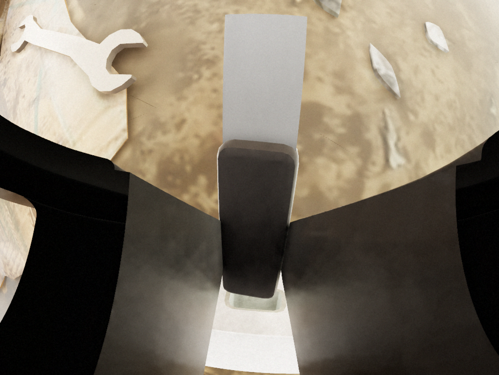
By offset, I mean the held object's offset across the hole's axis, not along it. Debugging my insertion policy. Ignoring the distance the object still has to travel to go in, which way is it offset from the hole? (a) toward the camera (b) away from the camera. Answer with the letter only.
a
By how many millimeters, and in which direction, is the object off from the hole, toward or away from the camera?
2 mm toward the camera
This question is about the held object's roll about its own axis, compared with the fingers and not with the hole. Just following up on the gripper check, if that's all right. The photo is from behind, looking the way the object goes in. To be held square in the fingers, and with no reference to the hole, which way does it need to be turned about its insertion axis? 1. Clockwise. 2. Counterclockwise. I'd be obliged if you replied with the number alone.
2
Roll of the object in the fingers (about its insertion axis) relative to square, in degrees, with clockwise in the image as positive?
10°
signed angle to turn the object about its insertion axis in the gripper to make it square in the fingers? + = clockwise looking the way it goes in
-10°
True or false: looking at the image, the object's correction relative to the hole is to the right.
True
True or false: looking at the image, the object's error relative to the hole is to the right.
False
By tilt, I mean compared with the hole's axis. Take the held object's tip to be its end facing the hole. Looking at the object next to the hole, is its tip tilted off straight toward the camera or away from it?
Its tip is tilted off away from the camera.
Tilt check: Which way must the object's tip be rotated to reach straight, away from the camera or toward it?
The tip must be rotated 10° toward the camera.
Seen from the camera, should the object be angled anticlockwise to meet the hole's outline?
Yes
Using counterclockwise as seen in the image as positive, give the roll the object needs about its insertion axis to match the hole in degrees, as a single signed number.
5
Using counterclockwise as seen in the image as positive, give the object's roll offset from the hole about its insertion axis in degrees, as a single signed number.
-5
